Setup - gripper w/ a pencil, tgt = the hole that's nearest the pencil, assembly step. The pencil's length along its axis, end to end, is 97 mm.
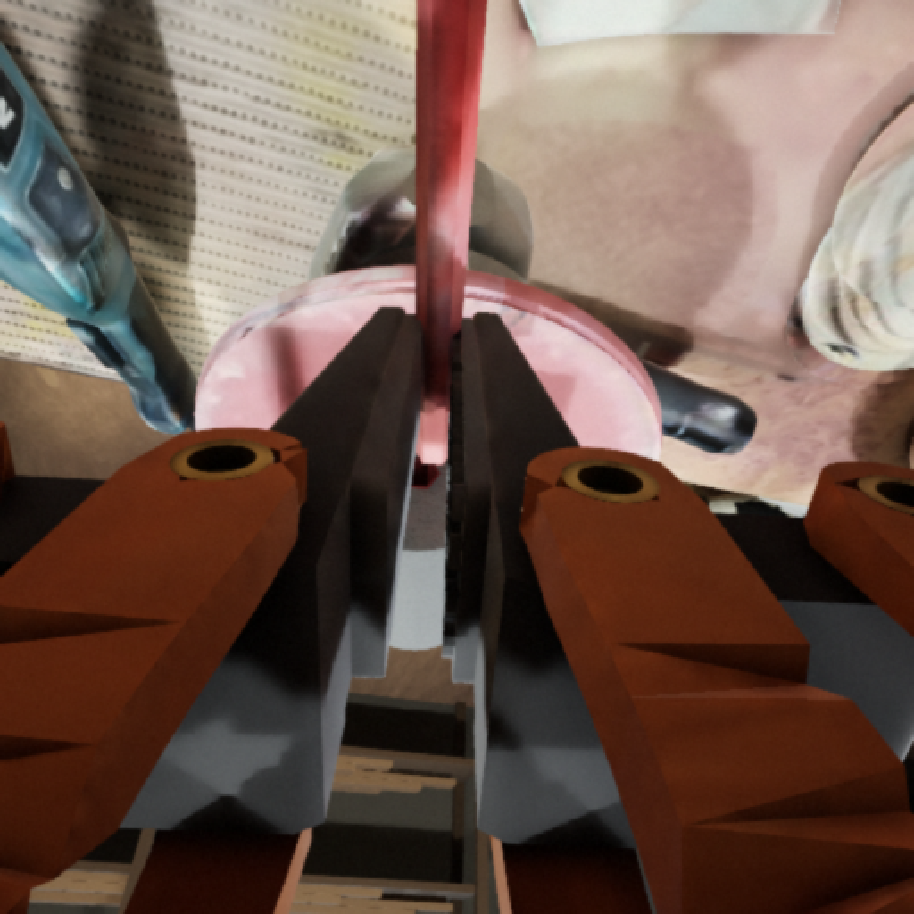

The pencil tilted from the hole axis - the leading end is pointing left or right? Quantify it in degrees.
0 degrees
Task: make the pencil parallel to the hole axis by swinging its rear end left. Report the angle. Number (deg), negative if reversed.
0
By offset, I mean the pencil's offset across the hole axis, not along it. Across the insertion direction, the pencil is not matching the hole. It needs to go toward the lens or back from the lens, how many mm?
Back from the lens, 3.8 mm.
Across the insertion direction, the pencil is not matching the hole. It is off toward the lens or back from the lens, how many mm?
Toward the lens, 3.8 mm.
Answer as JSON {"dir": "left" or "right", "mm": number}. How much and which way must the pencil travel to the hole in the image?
{"dir": "left", "mm": 3.1}
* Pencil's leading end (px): (433, 451)
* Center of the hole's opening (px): (417, 472)
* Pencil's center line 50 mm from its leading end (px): (442, 232)
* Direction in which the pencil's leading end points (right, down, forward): [-0.05, 0.61, 0.79]
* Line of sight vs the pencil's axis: 38 degrees
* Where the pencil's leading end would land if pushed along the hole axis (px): (431, 486)
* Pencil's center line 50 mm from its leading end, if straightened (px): (444, 230)
